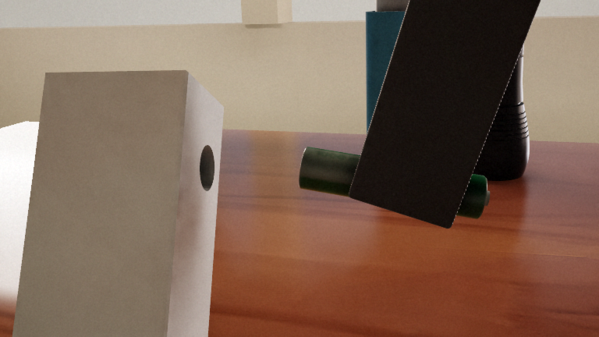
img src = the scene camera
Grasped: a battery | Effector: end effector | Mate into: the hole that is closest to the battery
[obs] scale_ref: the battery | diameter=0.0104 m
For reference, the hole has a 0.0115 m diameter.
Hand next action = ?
Swing the battery's back end 9° up in the image and 3° towards the camera, pivoting on its leading end. Then slide it straight in.
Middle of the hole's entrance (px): [207, 168]
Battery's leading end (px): [302, 167]
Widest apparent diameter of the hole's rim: 46 px
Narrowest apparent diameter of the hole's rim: 15 px
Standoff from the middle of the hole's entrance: 24 mm
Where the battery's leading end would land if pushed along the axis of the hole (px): [207, 166]
